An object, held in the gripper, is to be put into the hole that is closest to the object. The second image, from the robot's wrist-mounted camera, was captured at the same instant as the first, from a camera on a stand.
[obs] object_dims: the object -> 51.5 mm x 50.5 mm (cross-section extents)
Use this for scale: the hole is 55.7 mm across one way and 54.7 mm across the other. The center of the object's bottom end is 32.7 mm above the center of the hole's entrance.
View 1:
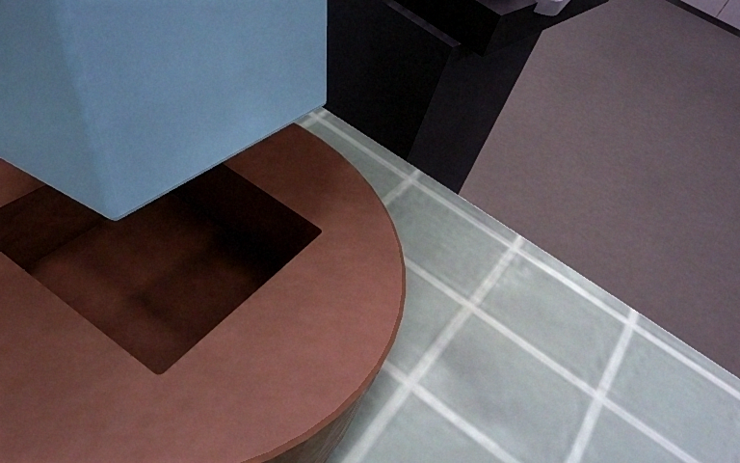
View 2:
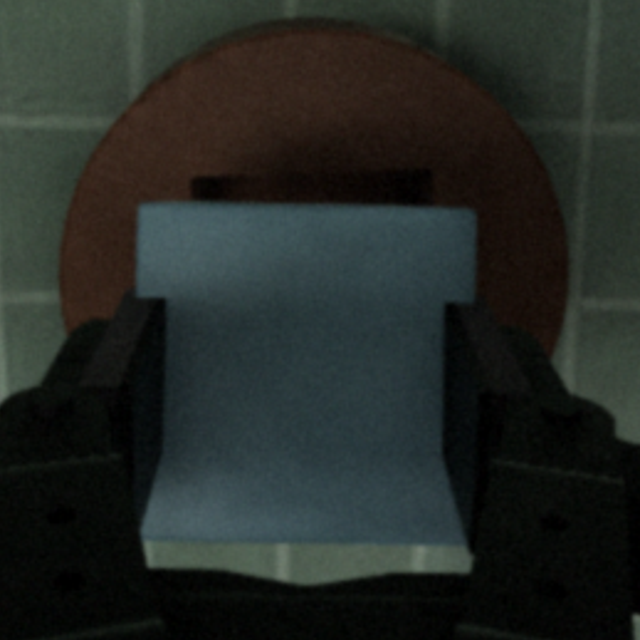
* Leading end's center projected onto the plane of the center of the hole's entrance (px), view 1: (141, 229)
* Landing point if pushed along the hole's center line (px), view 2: (299, 275)
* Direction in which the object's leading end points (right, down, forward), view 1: [-0.05, 0.79, 0.61]
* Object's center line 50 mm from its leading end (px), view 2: (304, 372)
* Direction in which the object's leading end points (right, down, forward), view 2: [-0.01, 0.04, 1.00]
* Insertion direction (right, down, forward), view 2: [-0.02, -0.21, 0.98]
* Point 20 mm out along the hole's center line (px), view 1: (165, 162)
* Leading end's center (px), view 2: (301, 329)
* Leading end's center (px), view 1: (142, 113)
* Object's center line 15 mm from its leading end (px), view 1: (127, 35)

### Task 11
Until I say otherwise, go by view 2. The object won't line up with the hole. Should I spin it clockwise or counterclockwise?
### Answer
Spin it 3° counterclockwise.

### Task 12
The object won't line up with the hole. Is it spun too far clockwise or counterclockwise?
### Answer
It's spun 3° too far clockwise.
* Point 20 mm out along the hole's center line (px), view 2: (318, 318)
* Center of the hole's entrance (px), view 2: (315, 286)

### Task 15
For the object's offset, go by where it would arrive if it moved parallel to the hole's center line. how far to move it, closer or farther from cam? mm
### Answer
farther, 2.9 mm

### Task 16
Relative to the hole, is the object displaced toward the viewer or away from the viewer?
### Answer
Toward the viewer
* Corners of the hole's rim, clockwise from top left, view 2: (190, 176), (433, 168), (433, 390), (202, 399)

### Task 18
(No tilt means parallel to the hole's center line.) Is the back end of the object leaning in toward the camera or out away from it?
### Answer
toward

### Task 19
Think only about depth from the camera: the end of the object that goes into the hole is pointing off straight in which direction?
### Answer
Away from the camera
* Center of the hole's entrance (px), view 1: (162, 227)

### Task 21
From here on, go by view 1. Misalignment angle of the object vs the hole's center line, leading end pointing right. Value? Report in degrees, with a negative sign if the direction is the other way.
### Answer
10

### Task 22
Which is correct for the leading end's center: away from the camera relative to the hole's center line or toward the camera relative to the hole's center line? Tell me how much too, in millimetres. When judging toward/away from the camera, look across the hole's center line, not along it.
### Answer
Toward, 0.6 mm

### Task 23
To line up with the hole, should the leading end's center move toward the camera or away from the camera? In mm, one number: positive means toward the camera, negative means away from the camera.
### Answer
-0.6
